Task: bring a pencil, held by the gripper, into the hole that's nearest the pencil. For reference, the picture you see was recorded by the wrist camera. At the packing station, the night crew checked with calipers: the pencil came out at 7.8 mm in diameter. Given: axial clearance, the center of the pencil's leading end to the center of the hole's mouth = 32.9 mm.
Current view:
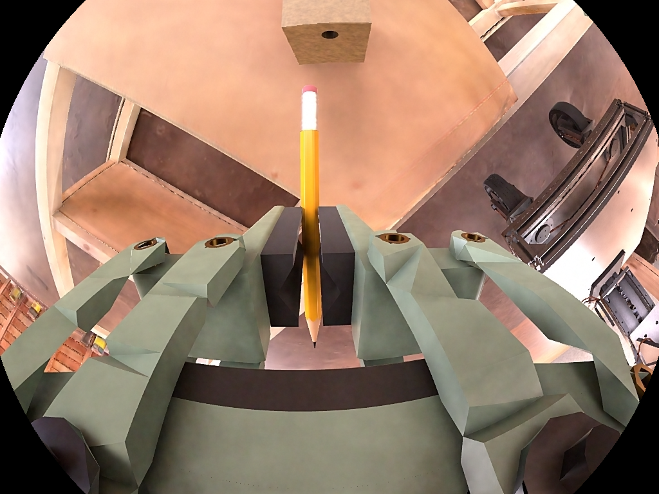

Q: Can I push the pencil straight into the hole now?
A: Not yet. Tilt the pencil's tail end 7° away from the camera, pivoting on its leading end. Move the pencil 9.7 mm right and 5.9 mm away from the camera. Then push it straight in.

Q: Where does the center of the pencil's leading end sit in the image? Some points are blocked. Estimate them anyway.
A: x=309, y=87

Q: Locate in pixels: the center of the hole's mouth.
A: x=329, y=34

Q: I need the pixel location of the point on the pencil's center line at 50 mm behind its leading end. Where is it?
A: x=310, y=196

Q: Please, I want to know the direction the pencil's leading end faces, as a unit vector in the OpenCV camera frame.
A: [-0.01, -0.98, -0.20]

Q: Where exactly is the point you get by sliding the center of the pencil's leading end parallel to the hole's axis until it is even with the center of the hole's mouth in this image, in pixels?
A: x=309, y=29

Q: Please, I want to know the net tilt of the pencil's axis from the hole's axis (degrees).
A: 7°
